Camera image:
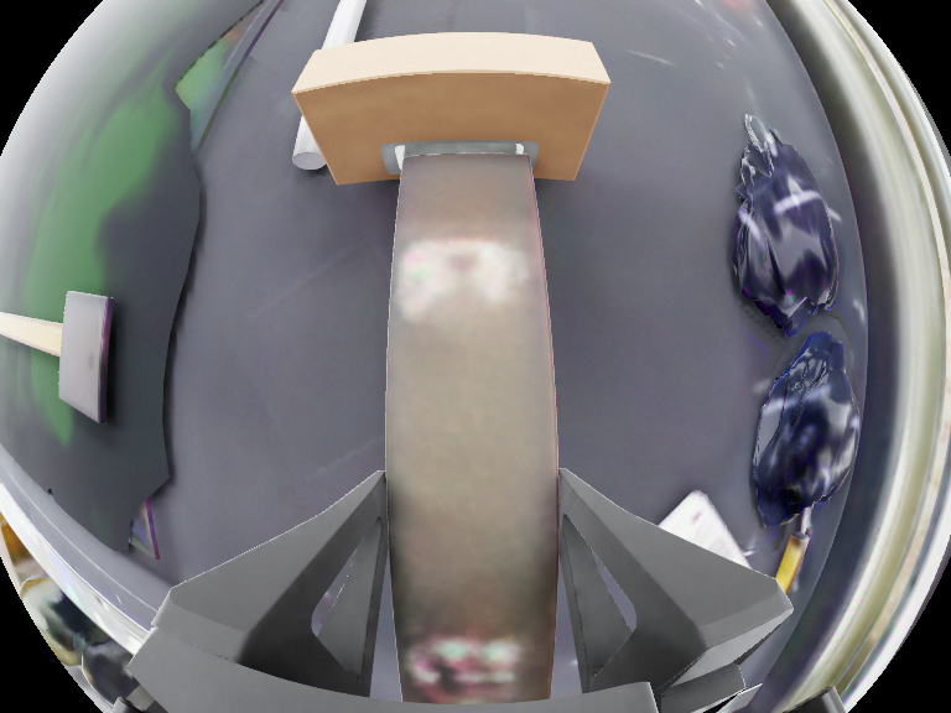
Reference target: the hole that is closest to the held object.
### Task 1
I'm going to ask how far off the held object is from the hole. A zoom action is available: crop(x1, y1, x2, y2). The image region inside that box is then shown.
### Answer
crop(170, 70, 750, 650)
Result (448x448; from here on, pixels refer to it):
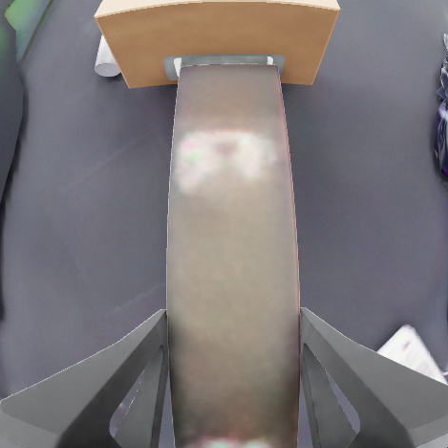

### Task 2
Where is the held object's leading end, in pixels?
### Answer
[229, 72]

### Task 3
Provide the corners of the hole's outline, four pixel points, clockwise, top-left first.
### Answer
[173, 58], [273, 56], [270, 76], [177, 77]

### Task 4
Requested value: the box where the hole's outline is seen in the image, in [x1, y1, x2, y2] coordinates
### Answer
[173, 56, 273, 77]

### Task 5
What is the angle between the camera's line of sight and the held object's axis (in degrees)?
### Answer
46°

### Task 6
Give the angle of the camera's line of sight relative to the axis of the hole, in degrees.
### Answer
45°

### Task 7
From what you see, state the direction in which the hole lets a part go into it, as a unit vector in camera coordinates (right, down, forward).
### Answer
[-0.01, -0.98, 0.21]

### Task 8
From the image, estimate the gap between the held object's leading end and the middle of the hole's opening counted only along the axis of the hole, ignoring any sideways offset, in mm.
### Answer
3 mm

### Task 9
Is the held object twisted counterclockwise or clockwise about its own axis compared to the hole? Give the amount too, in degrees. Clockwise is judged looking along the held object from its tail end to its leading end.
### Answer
0°

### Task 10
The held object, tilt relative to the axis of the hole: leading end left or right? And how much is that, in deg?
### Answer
left, 1°

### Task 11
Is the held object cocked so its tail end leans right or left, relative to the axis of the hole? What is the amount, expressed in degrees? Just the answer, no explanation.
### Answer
right, 1°

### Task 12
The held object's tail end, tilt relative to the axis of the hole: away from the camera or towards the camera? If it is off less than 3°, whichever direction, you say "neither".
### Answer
neither

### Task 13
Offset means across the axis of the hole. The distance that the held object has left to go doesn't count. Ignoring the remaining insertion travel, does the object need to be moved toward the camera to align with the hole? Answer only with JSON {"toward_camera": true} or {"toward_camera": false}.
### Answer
{"toward_camera": true}

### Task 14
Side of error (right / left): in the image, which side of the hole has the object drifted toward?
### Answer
Right
